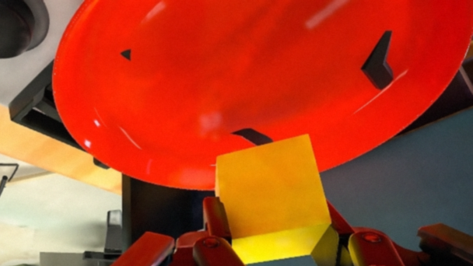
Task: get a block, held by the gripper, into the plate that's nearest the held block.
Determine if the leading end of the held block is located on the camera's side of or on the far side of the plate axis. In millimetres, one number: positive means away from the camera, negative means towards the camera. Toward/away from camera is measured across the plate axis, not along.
1.5
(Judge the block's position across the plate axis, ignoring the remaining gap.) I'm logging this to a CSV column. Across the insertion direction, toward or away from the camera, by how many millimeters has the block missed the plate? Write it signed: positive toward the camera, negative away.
-1.5
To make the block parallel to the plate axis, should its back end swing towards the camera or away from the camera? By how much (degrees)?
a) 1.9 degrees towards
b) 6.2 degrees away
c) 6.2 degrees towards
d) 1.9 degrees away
b
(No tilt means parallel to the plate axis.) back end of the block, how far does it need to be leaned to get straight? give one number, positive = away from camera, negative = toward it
+6.2°
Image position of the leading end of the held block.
(257, 164)
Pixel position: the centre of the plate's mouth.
(250, 108)
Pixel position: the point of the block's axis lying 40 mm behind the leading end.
(270, 247)
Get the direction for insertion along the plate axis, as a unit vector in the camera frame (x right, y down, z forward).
[-0.05, -0.87, 0.48]
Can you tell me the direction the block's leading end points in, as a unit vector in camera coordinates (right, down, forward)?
[-0.01, -0.82, 0.57]
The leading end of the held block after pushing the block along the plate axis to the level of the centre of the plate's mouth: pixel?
(247, 110)
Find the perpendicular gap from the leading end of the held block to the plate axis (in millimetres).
2.1 mm
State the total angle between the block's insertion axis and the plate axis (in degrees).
6.3 degrees
